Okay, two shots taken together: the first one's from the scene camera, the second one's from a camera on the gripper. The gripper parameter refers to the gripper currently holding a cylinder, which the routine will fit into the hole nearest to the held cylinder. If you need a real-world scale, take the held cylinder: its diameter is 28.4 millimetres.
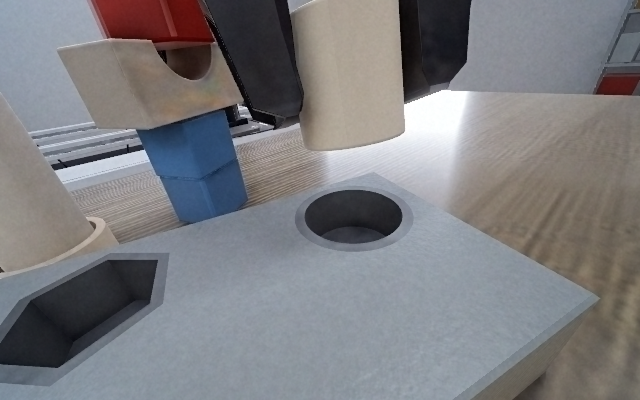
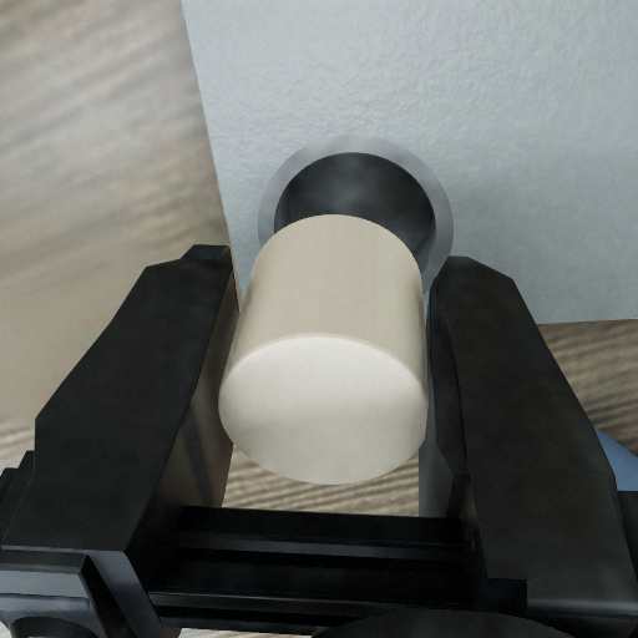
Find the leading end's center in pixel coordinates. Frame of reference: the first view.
(353, 139)
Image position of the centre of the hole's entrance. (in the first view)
(352, 212)
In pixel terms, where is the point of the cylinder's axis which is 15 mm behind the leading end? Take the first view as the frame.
(345, 82)
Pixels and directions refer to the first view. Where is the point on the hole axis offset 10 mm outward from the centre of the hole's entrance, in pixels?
(351, 185)
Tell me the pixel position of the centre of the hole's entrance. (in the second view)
(353, 233)
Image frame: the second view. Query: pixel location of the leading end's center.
(335, 287)
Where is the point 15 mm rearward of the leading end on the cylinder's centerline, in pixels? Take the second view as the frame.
(330, 345)
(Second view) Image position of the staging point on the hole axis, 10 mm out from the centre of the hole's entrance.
(349, 252)
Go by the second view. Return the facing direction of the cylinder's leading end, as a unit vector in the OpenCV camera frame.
[0.08, -0.62, 0.78]
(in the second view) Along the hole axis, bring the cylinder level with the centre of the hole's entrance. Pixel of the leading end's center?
(349, 233)
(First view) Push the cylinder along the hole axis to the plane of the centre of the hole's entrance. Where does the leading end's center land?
(354, 211)
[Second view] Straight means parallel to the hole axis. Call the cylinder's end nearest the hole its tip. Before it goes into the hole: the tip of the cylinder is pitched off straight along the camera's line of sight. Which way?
Toward the lens
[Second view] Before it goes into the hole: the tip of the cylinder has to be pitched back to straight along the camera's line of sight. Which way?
Away from the lens
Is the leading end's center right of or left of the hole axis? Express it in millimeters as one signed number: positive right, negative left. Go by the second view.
-0.8
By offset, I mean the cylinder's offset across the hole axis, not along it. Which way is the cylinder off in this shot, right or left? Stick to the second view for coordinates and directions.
It's off to the left.
